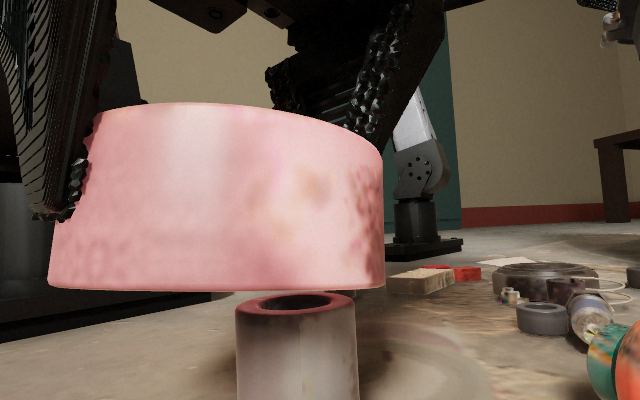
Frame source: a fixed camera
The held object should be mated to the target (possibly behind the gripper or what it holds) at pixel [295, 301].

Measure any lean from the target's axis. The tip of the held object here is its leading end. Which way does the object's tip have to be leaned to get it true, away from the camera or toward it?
Away
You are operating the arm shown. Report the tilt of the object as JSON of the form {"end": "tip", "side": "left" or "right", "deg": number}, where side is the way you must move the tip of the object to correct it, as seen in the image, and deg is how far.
{"end": "tip", "side": "right", "deg": 4}
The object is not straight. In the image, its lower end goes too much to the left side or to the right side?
left
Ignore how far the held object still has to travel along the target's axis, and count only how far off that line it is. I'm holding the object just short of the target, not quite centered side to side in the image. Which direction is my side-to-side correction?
Rightward.
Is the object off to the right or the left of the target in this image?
The left
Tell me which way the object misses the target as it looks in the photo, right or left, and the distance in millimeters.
Left, 14.4 millimeters
